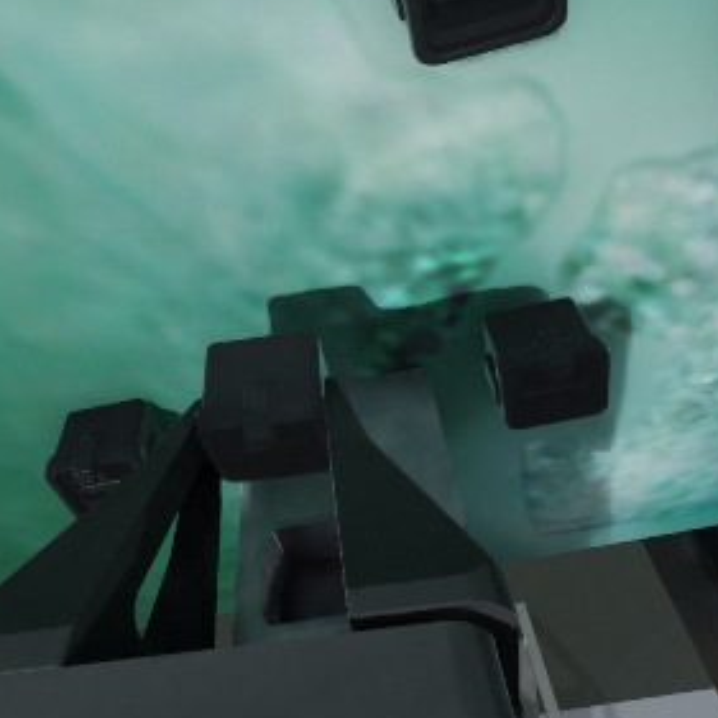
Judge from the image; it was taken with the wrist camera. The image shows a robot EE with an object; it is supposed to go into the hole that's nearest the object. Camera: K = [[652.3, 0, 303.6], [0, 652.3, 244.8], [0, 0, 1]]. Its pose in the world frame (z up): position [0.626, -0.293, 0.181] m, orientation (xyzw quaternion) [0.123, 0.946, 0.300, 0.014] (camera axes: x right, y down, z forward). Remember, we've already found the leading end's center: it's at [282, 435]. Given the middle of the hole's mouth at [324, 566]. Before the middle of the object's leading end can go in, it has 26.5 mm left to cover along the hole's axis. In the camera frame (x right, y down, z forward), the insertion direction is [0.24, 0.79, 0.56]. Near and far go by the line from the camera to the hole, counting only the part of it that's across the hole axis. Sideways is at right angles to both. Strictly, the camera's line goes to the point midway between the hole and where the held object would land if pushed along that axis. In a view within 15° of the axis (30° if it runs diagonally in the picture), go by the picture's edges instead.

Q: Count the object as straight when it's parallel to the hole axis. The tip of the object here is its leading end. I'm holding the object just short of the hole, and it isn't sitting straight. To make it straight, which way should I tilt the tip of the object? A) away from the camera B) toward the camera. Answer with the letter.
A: B

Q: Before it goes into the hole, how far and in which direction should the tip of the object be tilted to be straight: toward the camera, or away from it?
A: 13° toward the camera

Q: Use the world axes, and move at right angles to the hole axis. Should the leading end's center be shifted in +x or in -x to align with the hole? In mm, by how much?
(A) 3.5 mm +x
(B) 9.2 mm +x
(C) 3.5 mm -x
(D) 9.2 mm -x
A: C

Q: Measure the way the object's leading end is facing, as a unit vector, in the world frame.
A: [0.06, 0.98, -0.21]

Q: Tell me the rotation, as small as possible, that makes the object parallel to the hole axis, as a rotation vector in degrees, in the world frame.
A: [12, 0, 3]

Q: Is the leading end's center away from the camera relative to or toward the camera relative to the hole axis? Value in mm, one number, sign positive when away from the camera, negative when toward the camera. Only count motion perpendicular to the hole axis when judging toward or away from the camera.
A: +21.1

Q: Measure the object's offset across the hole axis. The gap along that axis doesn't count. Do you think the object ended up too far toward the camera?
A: No

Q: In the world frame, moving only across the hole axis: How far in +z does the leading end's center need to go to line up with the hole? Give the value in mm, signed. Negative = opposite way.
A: +21.0

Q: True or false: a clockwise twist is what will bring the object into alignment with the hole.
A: False

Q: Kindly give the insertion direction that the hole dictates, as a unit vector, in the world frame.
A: [0.00, 1.00, 0.00]

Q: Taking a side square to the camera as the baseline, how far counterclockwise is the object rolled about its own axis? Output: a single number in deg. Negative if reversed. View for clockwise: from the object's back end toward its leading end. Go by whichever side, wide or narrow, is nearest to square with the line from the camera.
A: -21

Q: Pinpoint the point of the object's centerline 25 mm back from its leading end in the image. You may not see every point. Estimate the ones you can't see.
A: [261, 386]

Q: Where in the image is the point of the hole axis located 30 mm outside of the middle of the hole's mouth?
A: [295, 498]

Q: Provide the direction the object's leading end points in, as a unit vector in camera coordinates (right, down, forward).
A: [0.17, 0.66, 0.73]
